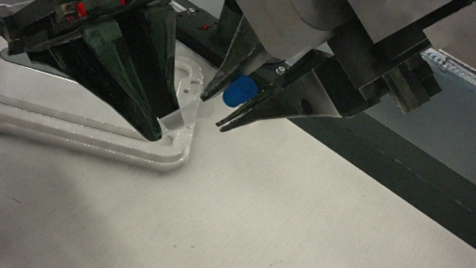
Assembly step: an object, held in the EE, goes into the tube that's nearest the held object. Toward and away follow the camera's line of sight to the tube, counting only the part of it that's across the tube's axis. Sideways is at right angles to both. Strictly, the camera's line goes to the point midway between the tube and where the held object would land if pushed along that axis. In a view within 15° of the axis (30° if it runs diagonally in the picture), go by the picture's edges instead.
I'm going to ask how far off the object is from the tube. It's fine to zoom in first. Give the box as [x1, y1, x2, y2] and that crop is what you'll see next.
[180, 40, 280, 140]
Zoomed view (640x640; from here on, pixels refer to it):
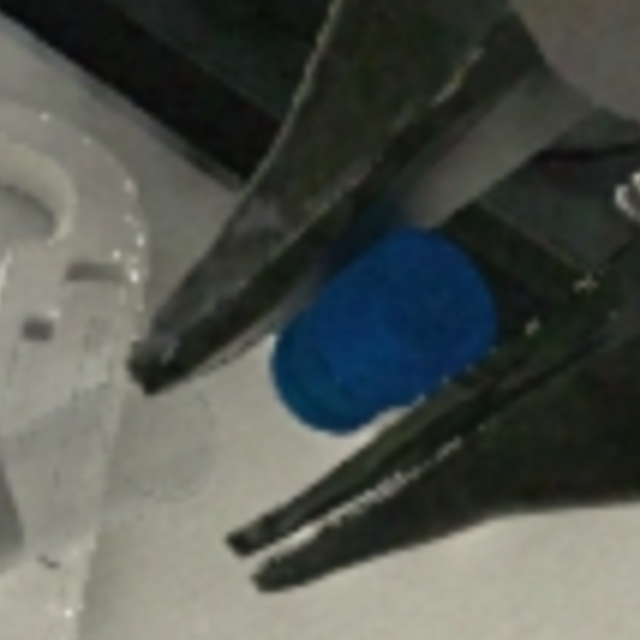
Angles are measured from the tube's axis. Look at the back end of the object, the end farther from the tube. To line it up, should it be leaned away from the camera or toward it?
Toward it
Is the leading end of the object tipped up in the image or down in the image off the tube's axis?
down
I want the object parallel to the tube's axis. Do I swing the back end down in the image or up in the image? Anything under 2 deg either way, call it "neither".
down
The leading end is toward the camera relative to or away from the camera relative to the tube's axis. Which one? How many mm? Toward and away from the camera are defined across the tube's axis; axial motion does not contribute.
away, 6 mm
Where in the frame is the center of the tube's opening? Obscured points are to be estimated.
(161,431)
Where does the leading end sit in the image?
(315,382)
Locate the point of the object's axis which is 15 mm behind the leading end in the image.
(421,308)
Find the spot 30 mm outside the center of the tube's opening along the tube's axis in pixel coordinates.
(357,337)
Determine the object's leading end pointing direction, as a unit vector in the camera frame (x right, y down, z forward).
[-0.59, 0.35, 0.73]
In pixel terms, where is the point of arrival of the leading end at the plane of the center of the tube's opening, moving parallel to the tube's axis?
(217,428)
